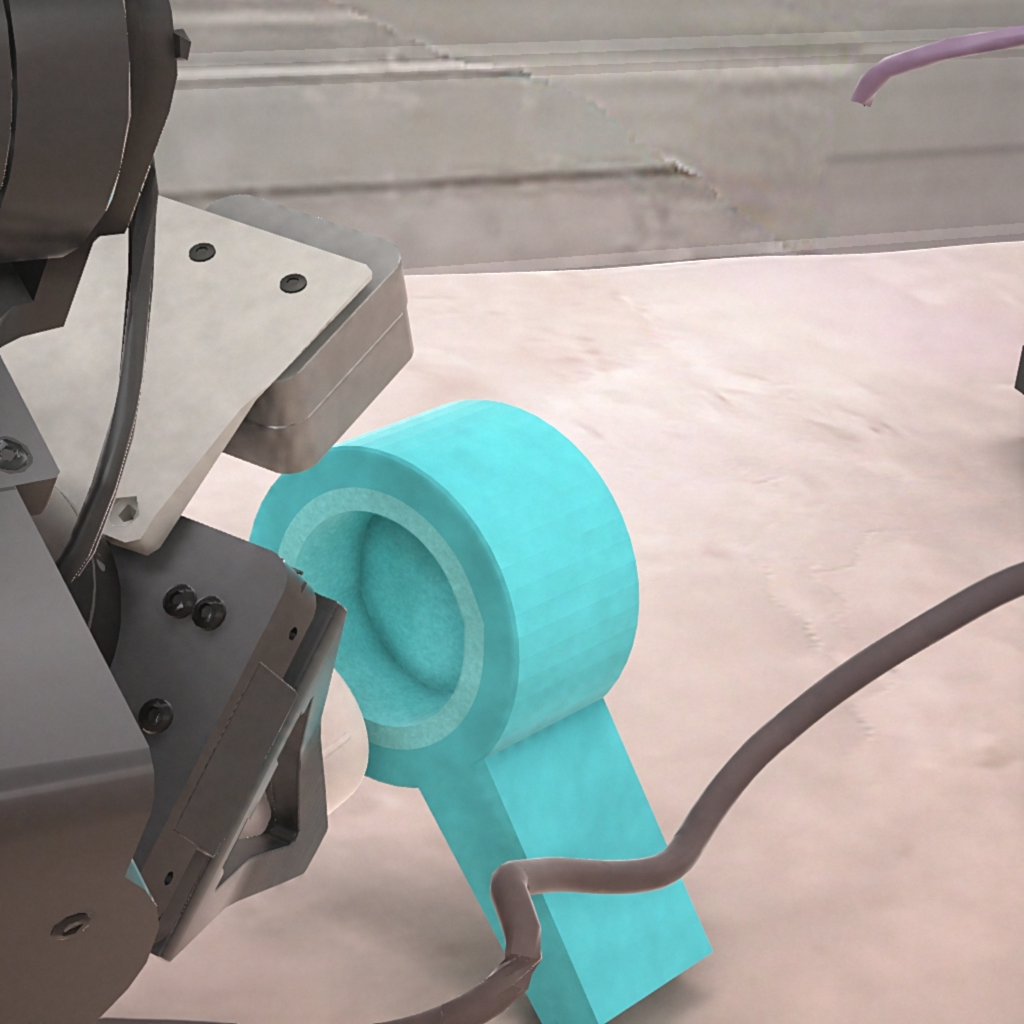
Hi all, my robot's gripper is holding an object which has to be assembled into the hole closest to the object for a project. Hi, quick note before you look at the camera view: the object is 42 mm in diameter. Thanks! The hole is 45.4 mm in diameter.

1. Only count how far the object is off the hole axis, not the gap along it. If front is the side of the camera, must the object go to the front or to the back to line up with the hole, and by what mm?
To the front, 25.3 mm.

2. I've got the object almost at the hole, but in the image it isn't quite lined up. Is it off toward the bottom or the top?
bottom

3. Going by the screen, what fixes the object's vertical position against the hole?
Bring it higher

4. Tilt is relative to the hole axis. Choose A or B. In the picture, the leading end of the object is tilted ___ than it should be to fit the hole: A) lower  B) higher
B

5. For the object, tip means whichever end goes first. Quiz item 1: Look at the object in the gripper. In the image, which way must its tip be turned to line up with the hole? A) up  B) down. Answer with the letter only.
B
